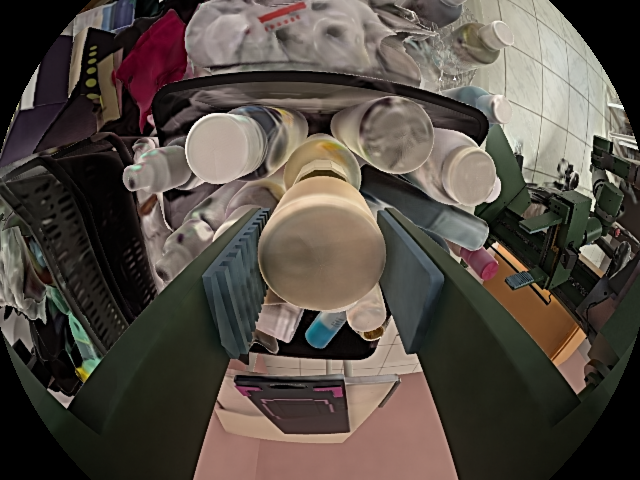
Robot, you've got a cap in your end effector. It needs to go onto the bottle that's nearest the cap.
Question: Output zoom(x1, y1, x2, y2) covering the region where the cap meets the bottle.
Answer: zoom(240, 130, 400, 290)
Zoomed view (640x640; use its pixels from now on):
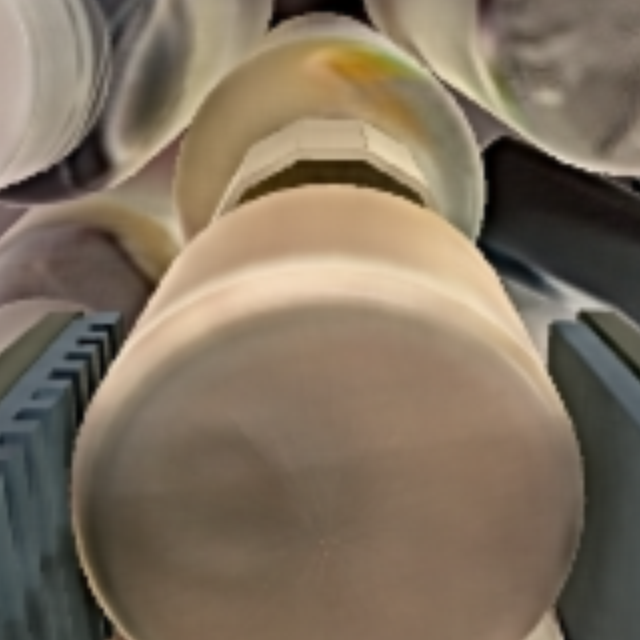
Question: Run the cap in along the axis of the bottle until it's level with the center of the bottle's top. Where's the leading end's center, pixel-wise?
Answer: (329, 289)
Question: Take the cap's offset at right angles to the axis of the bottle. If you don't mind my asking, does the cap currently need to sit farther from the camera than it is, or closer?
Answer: closer
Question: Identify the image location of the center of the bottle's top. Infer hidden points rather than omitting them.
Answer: (330, 274)
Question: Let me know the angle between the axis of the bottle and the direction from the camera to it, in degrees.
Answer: 18°
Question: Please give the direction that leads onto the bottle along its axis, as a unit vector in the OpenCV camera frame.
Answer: [0.00, -0.47, 0.88]
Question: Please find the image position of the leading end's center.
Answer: (331, 373)
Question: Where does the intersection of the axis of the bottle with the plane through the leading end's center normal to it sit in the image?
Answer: (332, 354)
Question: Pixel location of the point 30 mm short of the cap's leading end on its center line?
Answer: (333, 522)
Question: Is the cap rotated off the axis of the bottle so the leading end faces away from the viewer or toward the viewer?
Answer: Away
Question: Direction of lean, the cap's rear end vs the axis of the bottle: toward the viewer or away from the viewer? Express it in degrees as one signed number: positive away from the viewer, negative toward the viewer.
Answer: -2
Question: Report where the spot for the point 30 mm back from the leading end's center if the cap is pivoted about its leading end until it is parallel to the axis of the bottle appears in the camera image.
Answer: (334, 535)
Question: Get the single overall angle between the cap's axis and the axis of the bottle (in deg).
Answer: 2°
